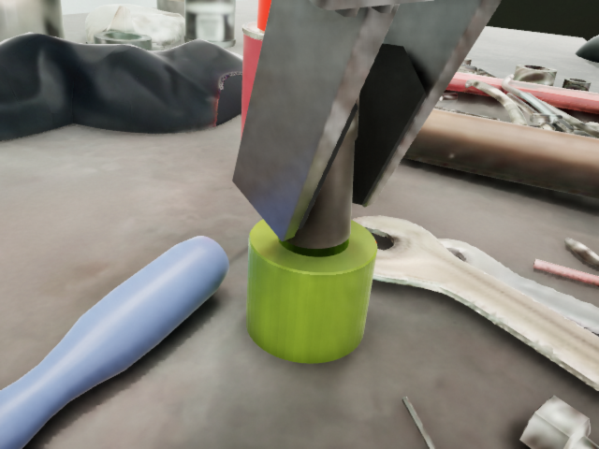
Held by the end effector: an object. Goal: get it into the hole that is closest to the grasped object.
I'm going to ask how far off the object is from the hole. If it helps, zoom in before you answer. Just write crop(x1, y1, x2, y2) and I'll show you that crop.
crop(250, 160, 400, 310)
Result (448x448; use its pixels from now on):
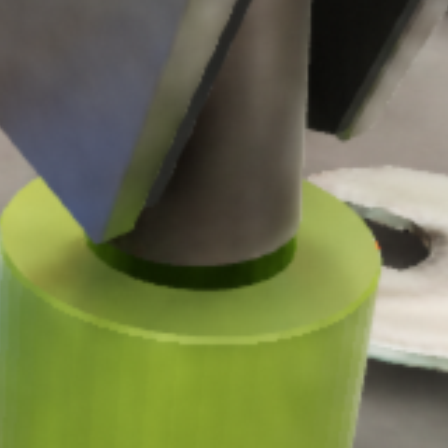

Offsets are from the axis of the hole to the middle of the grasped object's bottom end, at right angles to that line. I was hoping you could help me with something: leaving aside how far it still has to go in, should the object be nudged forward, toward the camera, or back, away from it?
back

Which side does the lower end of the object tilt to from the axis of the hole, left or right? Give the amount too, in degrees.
right, 4.5°

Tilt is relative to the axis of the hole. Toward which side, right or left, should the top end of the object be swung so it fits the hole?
right

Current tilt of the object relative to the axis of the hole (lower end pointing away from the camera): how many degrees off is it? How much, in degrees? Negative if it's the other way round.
-0.9

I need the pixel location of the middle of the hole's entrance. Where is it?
(190, 234)

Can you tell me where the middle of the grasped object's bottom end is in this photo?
(196, 215)

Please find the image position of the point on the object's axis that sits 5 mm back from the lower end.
(196, 169)

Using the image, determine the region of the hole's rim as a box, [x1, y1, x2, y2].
[83, 184, 297, 290]

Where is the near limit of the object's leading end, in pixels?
(190, 266)

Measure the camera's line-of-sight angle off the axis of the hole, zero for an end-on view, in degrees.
61.2°

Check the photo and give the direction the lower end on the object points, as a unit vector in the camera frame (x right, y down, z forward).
[0.00, 0.90, 0.44]

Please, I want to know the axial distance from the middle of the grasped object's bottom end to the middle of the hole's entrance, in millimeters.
3.9 mm

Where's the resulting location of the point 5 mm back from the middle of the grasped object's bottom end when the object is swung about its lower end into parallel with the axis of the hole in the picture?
(200, 169)

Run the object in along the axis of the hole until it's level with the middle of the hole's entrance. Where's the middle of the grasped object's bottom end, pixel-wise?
(192, 250)
